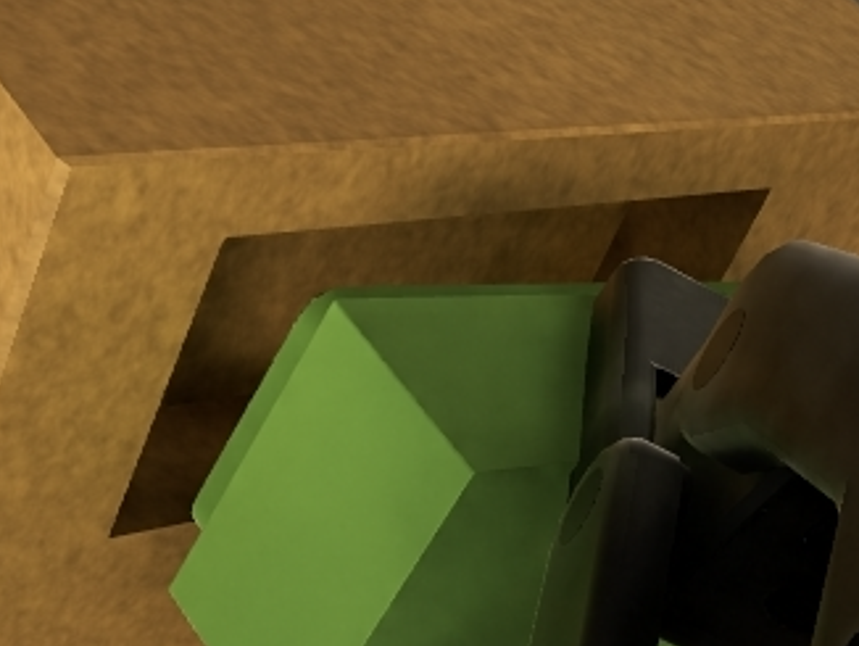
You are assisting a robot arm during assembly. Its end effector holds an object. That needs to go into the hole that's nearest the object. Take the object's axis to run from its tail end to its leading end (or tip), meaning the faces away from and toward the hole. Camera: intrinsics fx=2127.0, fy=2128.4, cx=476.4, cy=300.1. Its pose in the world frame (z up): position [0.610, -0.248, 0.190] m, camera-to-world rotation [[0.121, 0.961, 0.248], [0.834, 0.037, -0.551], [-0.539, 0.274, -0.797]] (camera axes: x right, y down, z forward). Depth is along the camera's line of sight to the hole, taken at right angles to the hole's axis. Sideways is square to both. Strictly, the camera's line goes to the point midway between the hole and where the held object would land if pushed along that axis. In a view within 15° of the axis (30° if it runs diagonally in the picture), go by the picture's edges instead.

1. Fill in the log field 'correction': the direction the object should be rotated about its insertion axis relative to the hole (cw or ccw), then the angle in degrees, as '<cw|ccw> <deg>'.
ccw 7
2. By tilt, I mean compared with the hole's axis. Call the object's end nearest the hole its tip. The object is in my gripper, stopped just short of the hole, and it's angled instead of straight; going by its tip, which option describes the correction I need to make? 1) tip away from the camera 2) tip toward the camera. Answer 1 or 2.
1
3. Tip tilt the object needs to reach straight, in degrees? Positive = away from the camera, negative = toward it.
+2°
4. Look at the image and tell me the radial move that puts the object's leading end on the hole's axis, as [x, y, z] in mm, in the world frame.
[-1.8, 0.7, 1.4]
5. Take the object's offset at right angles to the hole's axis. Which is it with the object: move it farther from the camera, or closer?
Move it closer to the camera, 2 mm.
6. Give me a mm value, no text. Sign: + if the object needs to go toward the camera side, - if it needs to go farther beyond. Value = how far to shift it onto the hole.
2
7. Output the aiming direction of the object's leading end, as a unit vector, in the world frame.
[-0.56, -0.77, -0.29]
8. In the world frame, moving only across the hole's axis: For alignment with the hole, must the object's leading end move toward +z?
yes
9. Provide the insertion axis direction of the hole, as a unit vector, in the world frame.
[-0.54, -0.78, -0.30]
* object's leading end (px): (488, 391)
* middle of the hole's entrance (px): (462, 351)
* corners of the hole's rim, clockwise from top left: (224, 237), (772, 187), (636, 435), (107, 538)
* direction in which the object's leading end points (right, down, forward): [-0.56, -0.65, 0.51]
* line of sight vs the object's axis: 61°
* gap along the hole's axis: 4 mm
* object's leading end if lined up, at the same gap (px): (484, 377)
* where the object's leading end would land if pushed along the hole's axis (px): (465, 365)
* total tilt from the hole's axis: 2°
